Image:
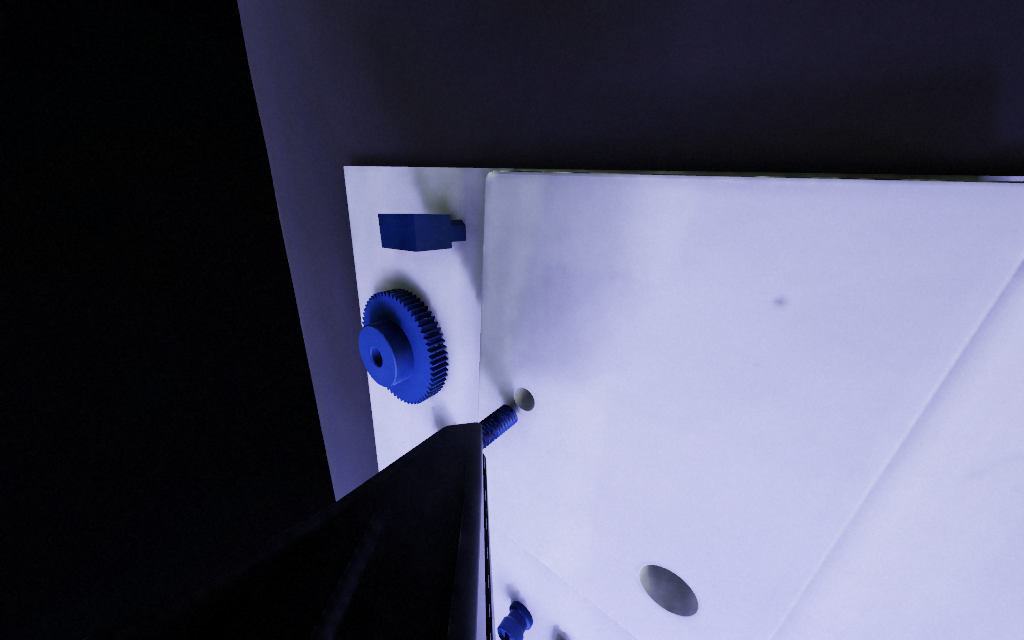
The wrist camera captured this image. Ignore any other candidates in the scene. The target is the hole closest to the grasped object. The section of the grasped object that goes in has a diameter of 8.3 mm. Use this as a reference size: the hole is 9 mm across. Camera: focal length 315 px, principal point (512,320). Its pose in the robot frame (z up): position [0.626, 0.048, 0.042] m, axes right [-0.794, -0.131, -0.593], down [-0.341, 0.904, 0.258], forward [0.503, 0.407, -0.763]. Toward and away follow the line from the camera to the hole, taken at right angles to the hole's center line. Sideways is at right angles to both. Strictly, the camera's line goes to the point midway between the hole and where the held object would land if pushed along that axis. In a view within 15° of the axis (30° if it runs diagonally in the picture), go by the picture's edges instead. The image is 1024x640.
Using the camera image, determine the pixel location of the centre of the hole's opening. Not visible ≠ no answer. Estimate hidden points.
(523,399)

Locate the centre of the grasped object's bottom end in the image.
(509,413)

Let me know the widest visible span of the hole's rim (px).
25

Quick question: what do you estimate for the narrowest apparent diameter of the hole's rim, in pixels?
17

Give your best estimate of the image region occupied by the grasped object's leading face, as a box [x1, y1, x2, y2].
[502, 403, 518, 423]

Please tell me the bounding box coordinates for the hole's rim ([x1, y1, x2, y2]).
[513, 387, 534, 410]

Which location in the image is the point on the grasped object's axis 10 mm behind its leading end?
(490,429)

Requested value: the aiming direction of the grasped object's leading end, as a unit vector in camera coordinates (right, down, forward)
[0.69, -0.37, 0.62]

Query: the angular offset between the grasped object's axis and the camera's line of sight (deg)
61

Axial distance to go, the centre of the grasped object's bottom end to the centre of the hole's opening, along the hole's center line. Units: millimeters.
2.7 mm

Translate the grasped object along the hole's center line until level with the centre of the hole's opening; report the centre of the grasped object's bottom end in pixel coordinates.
(514,410)

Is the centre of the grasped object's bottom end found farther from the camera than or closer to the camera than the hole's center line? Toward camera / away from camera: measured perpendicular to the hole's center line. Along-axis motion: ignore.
farther

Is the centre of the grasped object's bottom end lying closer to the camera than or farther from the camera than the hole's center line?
farther

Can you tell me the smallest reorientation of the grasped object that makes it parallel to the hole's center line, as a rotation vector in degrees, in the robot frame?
[10, -7, 0]

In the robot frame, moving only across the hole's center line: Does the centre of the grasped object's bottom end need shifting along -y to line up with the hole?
yes

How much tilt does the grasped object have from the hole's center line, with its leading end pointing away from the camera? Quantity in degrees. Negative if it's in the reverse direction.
-12

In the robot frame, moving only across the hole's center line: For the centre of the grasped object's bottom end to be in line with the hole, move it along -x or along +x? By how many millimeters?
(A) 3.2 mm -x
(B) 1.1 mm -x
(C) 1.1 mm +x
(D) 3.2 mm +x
A

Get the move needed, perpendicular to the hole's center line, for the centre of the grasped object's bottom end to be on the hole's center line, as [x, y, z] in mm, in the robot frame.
[-3.2, -6.9, 0.0]
